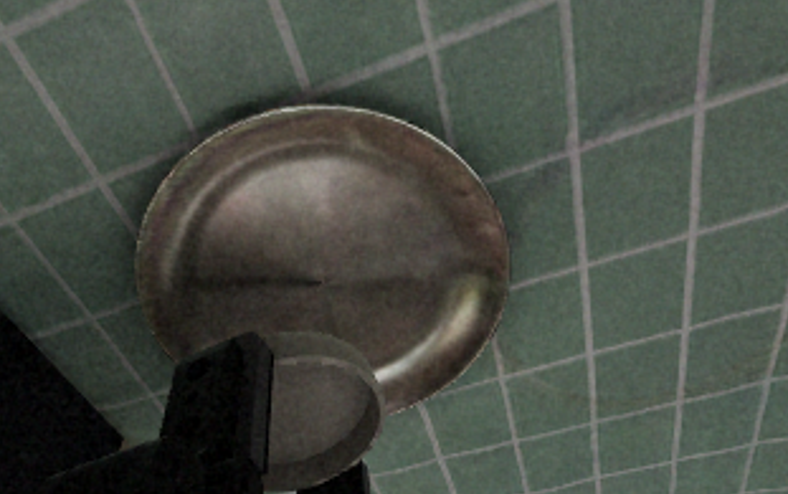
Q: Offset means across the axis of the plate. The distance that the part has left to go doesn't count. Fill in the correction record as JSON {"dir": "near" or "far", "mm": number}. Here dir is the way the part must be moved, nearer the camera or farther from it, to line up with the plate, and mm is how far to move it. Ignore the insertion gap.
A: {"dir": "far", "mm": 3.5}

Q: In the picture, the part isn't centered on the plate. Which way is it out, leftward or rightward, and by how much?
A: Leftward, 10.2 mm

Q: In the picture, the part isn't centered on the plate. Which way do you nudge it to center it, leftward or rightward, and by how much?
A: Rightward, 10.2 mm

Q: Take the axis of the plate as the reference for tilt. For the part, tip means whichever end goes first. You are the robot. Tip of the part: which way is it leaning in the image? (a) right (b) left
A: b
